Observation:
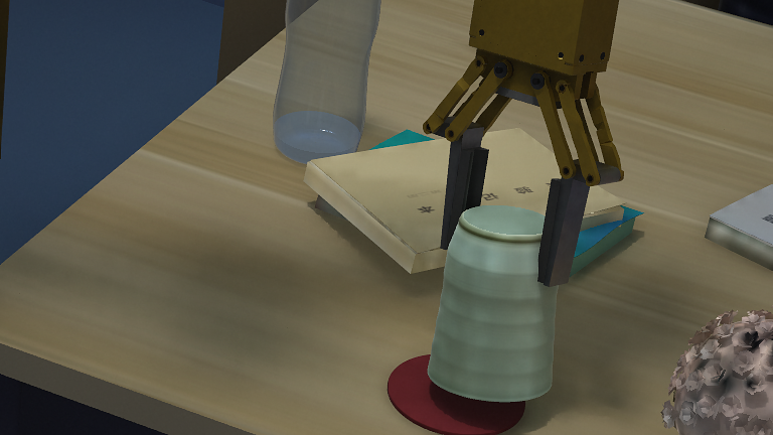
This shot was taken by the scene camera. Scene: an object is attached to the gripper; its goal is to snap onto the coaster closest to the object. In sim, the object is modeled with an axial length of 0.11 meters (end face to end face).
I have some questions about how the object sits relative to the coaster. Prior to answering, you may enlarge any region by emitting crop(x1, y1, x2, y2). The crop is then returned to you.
crop(280, 35, 680, 435)
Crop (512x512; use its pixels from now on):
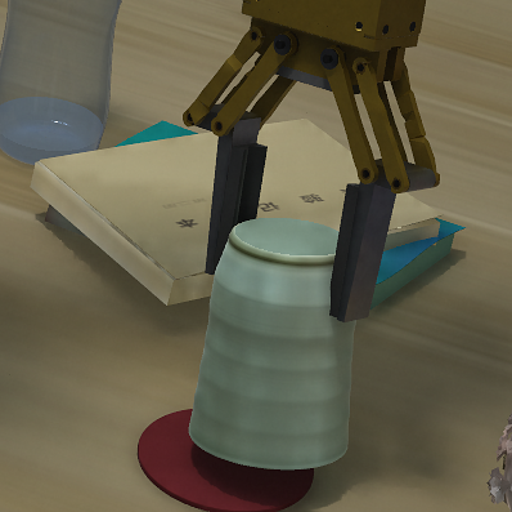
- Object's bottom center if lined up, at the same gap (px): (229, 434)
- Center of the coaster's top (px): (226, 457)
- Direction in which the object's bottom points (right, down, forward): [-0.11, 0.94, 0.32]

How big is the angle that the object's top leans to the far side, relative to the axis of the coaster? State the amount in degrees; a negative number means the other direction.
11

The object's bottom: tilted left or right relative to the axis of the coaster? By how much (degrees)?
2 degrees right
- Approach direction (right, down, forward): [-0.12, 0.86, 0.50]
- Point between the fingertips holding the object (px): (283, 306)
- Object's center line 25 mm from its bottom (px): (273, 394)
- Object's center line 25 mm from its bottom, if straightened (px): (274, 398)
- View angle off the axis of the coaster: 57 degrees
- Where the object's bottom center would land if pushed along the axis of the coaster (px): (264, 462)
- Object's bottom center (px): (267, 439)

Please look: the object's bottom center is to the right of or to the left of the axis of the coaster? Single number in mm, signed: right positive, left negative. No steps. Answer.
19.7

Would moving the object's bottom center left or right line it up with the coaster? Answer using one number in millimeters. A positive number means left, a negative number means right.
19.7
